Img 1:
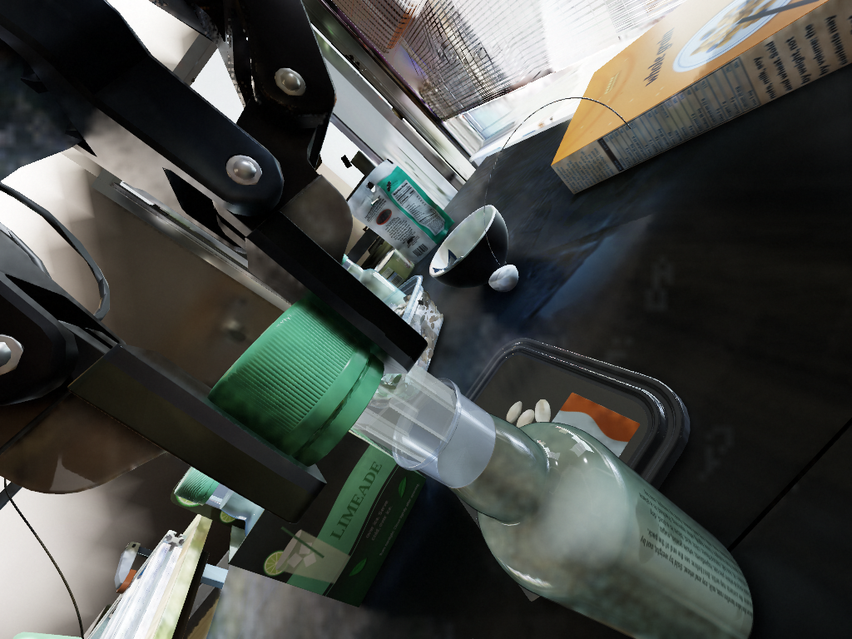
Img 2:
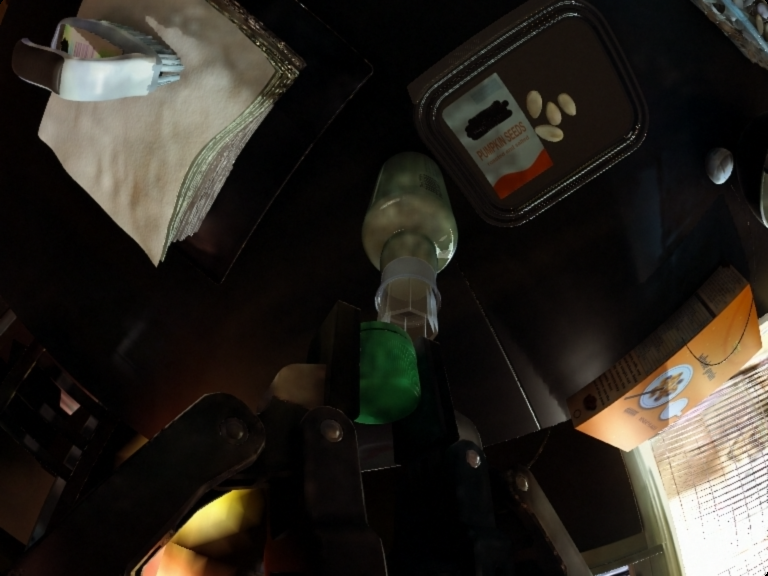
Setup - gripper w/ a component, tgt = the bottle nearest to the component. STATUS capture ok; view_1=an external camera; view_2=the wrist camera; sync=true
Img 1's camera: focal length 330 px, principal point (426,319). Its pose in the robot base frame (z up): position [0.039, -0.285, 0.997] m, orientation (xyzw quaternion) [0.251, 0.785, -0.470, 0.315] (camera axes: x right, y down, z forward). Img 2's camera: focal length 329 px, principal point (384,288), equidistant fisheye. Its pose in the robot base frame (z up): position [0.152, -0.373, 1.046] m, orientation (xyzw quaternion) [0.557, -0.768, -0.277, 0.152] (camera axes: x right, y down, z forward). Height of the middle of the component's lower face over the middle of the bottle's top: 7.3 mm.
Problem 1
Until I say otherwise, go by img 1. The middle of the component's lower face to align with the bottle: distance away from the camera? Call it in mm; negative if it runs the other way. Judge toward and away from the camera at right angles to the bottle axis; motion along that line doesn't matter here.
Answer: 7.6
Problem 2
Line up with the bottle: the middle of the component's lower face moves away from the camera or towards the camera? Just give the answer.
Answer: Away
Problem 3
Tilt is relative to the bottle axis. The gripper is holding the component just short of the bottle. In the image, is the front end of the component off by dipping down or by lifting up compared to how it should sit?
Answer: down
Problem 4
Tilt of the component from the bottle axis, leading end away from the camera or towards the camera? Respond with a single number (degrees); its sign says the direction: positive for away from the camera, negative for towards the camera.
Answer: -5
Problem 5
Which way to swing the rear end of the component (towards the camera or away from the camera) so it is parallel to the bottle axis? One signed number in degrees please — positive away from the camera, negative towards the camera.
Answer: -5
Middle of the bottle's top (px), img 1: (378,391)
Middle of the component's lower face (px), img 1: (343,410)
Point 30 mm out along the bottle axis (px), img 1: (264,318)
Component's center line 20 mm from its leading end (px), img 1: (261,348)
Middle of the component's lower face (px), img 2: (374,349)
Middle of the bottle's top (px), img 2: (407,331)
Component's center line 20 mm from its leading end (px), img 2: (376,400)
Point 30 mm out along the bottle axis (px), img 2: (404,407)
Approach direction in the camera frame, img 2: [0.08, -0.59, 0.80]
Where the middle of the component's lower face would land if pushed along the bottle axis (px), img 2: (376,333)
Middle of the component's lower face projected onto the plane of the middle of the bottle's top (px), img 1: (371,426)
